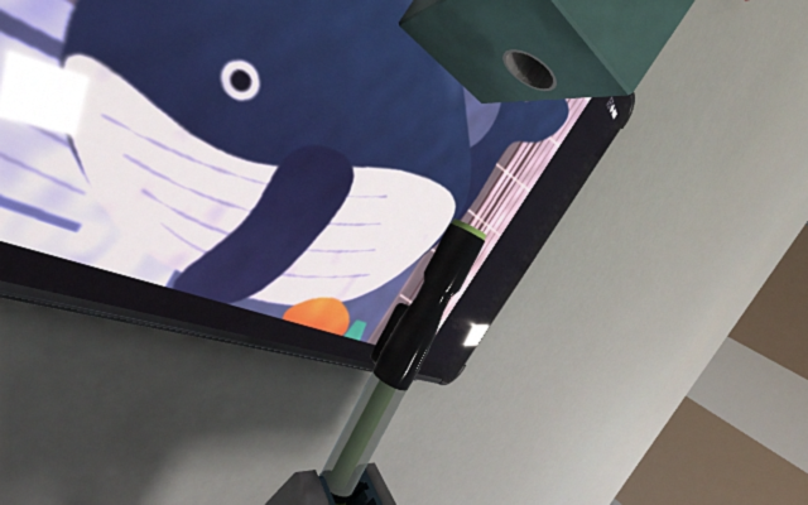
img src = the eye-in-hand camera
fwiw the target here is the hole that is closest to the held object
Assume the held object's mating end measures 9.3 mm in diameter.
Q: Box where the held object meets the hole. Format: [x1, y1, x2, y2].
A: [240, 0, 650, 410]
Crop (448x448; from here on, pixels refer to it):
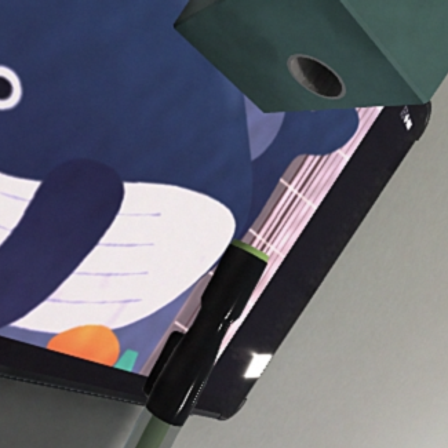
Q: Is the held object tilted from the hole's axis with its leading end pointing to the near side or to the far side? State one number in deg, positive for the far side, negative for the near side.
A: -1
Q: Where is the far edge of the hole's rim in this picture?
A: (309, 89)
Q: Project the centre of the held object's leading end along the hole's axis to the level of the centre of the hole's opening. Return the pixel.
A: (342, 111)
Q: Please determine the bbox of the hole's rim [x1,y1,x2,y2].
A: [290, 57, 341, 96]
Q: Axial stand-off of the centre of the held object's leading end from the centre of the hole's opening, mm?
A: 34.6 mm
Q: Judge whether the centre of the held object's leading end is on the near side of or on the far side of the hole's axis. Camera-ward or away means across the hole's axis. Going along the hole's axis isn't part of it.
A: Far side
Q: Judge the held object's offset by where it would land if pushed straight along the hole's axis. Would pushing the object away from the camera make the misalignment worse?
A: Yes
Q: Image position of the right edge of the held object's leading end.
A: (271, 258)
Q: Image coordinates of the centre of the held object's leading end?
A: (251, 247)
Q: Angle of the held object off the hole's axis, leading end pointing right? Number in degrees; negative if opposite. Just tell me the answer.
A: -6
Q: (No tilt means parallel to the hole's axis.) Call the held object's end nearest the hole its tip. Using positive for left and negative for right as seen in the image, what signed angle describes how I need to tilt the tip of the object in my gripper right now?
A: -6°
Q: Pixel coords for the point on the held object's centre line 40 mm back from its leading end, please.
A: (165, 412)
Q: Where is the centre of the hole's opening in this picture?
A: (315, 77)
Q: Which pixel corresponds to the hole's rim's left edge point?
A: (290, 61)
